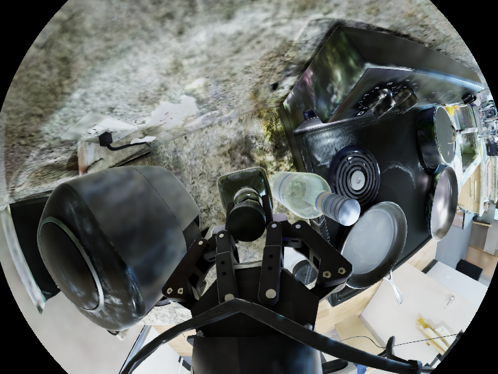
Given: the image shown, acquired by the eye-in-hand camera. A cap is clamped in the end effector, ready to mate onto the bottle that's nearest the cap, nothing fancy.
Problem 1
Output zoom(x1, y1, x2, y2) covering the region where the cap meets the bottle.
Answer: zoom(190, 160, 290, 260)
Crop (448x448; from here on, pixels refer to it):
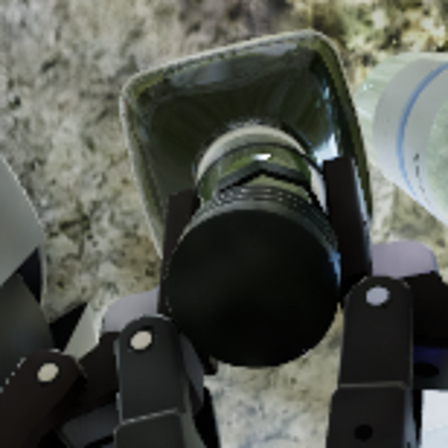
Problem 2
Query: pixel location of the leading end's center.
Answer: [260, 259]
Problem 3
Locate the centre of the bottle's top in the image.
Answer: [267, 231]
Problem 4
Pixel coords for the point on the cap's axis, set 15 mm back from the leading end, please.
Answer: [252, 289]
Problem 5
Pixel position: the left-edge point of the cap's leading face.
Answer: [181, 255]
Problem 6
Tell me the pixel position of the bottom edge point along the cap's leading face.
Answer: [260, 330]
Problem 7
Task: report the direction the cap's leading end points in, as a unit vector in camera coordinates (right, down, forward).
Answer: [0.09, -0.20, 0.98]
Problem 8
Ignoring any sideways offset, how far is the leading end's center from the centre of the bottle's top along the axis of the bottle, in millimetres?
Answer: Can't tell exactly when looking along the axis: probably 2 to 20 mm. A look from the side would help.
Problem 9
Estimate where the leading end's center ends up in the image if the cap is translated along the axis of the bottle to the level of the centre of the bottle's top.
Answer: [258, 252]
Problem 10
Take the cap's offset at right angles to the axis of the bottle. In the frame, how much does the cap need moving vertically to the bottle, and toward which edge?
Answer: 4.4 mm, toward the top edge
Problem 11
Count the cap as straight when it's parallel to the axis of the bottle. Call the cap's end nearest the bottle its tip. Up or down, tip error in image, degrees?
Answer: Up 6°
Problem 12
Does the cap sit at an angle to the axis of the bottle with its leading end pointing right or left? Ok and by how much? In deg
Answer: right, 8°
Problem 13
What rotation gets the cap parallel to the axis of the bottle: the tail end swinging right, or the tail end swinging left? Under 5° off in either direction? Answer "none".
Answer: right
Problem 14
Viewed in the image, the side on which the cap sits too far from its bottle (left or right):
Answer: Left
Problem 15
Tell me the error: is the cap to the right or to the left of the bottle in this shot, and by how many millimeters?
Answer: To the left, 1.8 millimeters
